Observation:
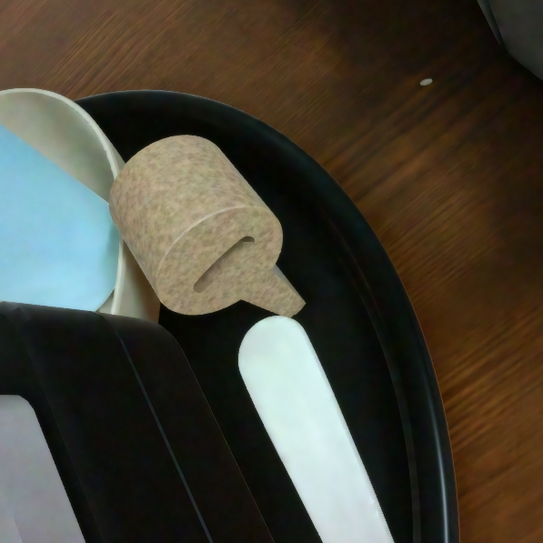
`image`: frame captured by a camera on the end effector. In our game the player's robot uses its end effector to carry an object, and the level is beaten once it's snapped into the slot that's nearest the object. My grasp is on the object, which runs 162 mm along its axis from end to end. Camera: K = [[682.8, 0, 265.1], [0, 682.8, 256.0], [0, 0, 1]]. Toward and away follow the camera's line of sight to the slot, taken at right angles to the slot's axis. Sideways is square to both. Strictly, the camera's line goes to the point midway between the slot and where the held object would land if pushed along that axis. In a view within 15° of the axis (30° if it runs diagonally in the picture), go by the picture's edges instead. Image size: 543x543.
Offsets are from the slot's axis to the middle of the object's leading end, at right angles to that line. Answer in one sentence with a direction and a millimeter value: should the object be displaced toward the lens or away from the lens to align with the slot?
It should be displaced 8 mm toward the lens.
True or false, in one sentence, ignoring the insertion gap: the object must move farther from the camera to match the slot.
False, it must not move farther from the camera.
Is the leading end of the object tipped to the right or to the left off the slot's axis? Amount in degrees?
8.1 degrees right
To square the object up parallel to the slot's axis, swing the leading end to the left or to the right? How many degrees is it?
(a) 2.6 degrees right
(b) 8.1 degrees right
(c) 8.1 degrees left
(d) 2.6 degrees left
c
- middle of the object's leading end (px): (258, 323)
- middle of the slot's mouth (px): (222, 263)
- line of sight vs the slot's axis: 52.1 degrees
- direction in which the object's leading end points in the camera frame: [-0.37, -0.71, 0.60]
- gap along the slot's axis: 1.9 cm
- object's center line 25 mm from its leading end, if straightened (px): (304, 388)
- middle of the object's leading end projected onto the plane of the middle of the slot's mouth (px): (227, 280)
